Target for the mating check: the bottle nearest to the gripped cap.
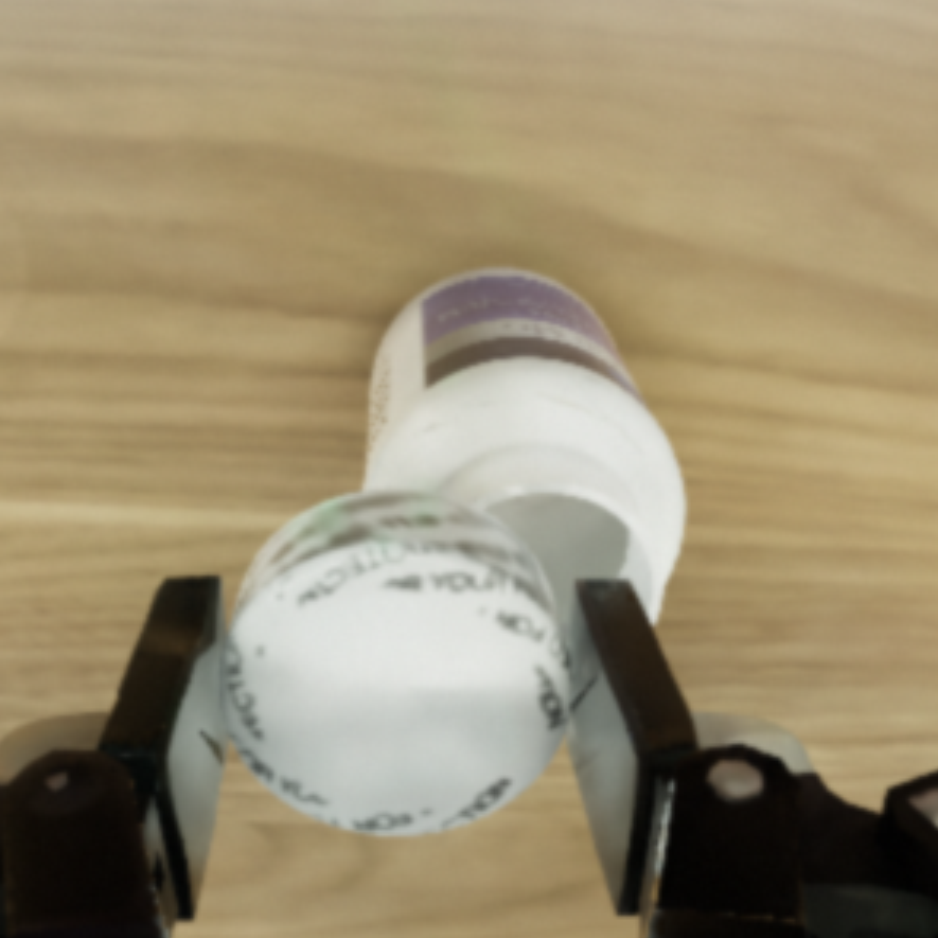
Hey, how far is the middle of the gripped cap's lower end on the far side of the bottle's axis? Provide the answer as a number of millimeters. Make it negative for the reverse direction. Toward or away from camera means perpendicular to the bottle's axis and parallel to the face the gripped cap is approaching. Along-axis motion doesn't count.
+0.7
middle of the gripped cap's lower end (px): (396, 627)
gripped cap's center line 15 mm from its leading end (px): (396, 696)
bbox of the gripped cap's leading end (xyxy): [237, 483, 552, 753]
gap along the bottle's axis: 2.9 mm
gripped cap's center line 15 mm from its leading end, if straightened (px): (395, 696)
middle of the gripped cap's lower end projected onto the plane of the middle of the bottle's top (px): (396, 615)
